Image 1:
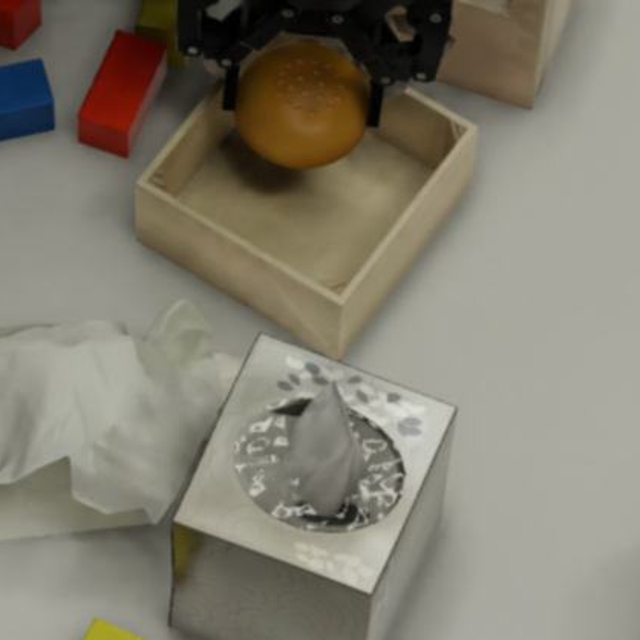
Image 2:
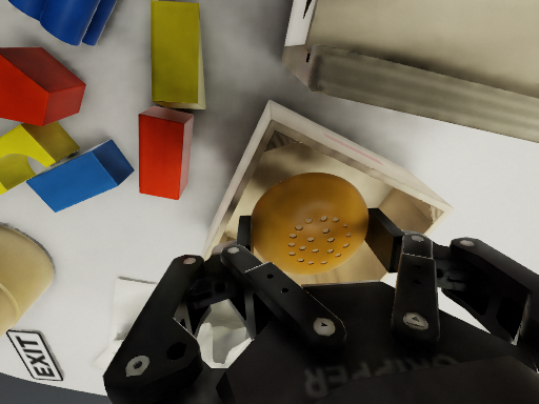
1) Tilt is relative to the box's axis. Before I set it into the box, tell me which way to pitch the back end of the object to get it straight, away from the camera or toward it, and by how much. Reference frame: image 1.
Away from the camera by 3°

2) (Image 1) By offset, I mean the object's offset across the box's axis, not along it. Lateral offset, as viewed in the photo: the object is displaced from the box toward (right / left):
Left

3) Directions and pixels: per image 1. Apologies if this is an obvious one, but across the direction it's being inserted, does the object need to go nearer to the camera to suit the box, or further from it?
nearer

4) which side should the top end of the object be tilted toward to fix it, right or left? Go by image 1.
left

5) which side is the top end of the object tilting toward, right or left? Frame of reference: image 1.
right
